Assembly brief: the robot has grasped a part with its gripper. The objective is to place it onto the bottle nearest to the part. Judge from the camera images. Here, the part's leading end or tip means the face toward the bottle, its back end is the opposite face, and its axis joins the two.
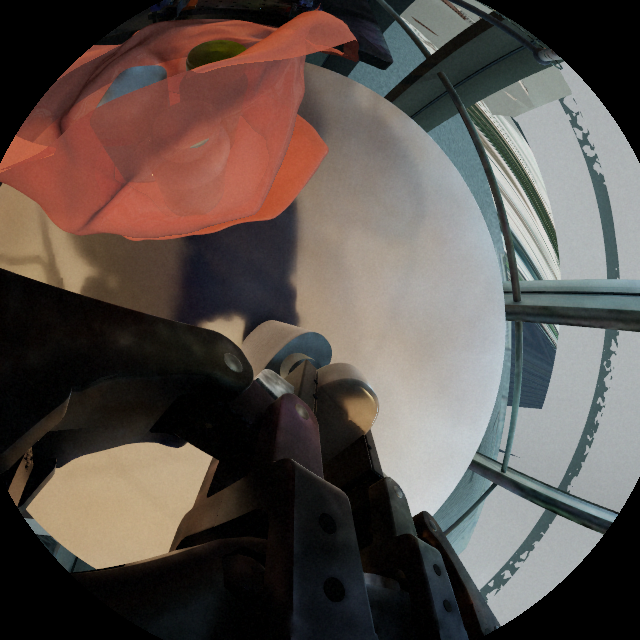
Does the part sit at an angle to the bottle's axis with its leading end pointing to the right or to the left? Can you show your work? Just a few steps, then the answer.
Leading end at [320, 405]
20 mm back along its center line: [321, 429]
If it were straight, that would be at [342, 426]
The difference has a component of 19.4 px to the left
At about 2.59 px/mm, that's 19.4 / 2.59 = 7.5 mm
Its back end leans asin(7.5 / 20) = 22° that way, so its leading end points to the right
Final answer: right

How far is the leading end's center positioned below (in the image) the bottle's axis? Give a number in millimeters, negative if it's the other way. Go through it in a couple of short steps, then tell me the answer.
Leading end at [320, 405], bottle at [306, 377]
Gap along the axis ≈ 13.8 mm
Pushed straight on, it lands at [308, 395]
Its miss has a component of 18.1 px toward the bottom of the picture
Scale that way ≈ 1.98 px/mm
Offset = 18.1 / 1.98 = 9.1 mm
Final answer: +9.1

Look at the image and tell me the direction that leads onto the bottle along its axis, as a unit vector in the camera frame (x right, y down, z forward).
[-0.40, -0.07, 0.91]

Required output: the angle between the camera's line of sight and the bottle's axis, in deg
27

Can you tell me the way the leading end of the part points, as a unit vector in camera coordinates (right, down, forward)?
[-0.03, -0.09, 1.00]
